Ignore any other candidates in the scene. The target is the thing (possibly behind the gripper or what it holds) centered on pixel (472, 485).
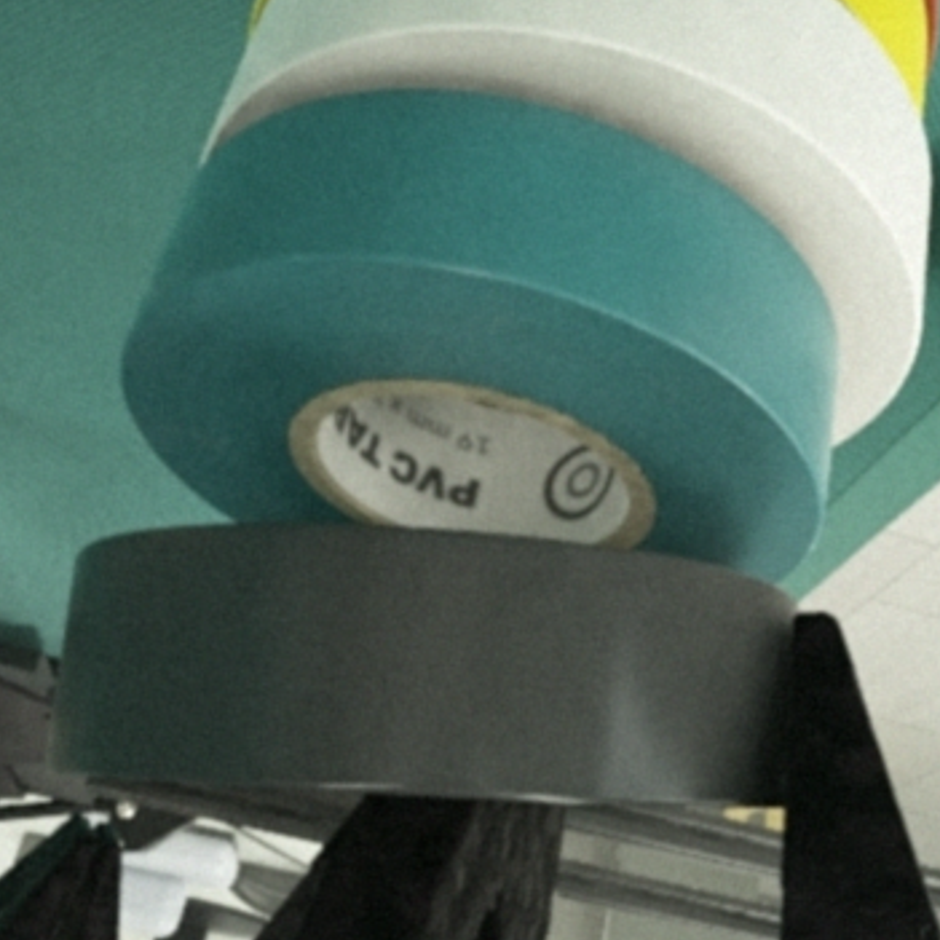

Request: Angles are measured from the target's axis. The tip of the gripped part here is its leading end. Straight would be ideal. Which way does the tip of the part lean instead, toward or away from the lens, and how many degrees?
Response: Toward the lens, 14°
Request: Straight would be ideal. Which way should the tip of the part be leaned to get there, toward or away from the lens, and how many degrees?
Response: Away from the lens, 14°
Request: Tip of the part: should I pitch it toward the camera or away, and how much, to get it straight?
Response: Away, 14°
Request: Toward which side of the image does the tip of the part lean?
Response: Left
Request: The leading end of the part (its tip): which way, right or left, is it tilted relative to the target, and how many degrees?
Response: Left, 9°
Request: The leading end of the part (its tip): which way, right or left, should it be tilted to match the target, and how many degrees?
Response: Right, 9°
